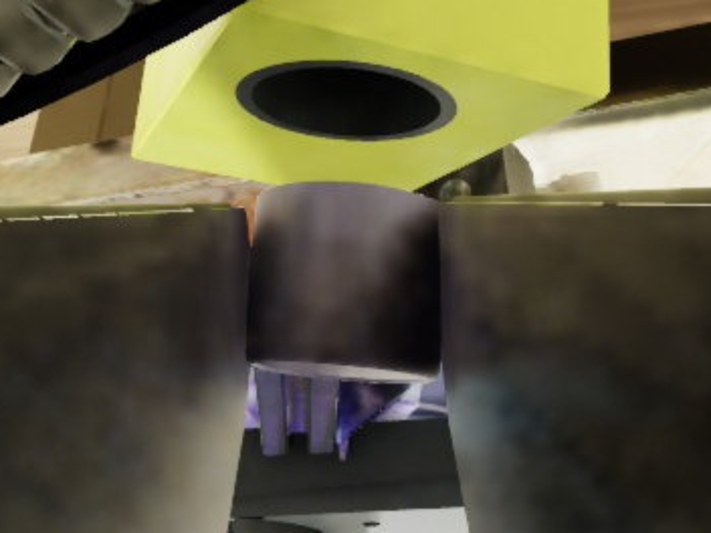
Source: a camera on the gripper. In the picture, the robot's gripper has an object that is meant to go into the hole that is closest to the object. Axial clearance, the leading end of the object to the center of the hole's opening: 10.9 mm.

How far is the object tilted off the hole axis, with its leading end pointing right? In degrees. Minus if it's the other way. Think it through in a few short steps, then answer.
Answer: Leading end at x=352, y=208
10 mm back along its center line: x=343, y=316
If it were straight, that would be at x=344, y=316
The difference has a component of 1.0 px left
At about 11.14 px/mm, that's 1.0 / 11.14 = 0.1 mm
Its rear end leans asin(0.1 / 10) = 1° that way, so its leading end points right
Final answer: +1

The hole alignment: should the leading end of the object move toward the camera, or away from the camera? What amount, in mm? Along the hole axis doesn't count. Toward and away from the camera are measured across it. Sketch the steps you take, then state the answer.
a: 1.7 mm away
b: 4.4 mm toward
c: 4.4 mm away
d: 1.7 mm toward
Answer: Leading end at x=352, y=208, hole at x=345, y=105
Gap along the axis ≈ 10.9 mm
Pushed straight in, it lands at x=361, y=100
Its miss has a component of 6.3 px toward the camera
Scale that way ≈ 3.65 px/mm
Offset = 6.3 / 3.65 = 1.7 mm
Final answer: a

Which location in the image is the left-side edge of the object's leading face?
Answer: x=256, y=200

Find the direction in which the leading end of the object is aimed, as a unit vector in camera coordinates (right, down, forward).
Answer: [0.09, -0.94, 0.32]

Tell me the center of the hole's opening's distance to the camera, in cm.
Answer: 8.9 cm

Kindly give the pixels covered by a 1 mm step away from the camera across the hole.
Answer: 3.6
